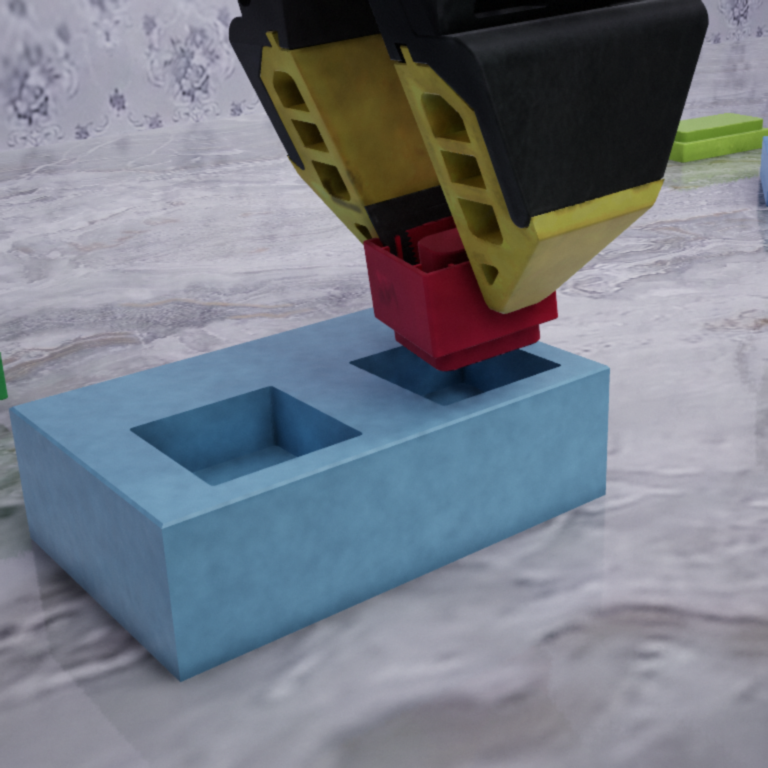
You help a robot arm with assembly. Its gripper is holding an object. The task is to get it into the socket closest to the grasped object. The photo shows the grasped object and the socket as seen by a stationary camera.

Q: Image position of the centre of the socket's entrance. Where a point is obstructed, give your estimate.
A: x=453, y=363
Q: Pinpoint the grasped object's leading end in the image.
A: x=466, y=339
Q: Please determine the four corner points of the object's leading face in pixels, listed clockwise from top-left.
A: x=390, y=338, x=487, y=307, x=546, y=340, x=442, y=375
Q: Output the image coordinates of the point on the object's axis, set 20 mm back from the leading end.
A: x=456, y=258
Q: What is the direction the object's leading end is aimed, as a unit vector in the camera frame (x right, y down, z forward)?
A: [0.14, 0.89, 0.42]
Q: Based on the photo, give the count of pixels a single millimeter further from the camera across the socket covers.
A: 1.6
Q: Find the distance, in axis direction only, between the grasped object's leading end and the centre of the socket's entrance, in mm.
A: 5.2 mm
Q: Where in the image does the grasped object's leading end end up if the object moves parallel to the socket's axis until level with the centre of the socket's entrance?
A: x=466, y=360
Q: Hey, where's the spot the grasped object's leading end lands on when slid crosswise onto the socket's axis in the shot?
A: x=453, y=342
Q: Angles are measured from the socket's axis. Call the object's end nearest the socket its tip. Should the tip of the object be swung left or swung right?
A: It should be swung left.
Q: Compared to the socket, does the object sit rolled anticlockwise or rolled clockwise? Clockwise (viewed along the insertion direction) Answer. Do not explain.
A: Clockwise
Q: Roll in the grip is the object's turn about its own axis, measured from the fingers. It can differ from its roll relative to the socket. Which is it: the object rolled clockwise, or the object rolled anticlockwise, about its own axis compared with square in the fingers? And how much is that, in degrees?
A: Clockwise, 11 degrees
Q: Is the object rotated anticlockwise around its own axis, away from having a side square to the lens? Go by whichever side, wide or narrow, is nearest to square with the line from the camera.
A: Yes
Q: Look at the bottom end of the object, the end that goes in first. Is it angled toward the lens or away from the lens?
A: away
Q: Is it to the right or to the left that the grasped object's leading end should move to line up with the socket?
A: Left
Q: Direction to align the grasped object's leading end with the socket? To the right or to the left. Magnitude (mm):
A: Left, 3.1 mm
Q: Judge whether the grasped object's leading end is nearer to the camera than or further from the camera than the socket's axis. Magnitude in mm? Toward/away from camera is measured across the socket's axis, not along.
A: Further, 2.2 mm
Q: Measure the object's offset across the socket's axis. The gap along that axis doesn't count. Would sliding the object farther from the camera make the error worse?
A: Yes
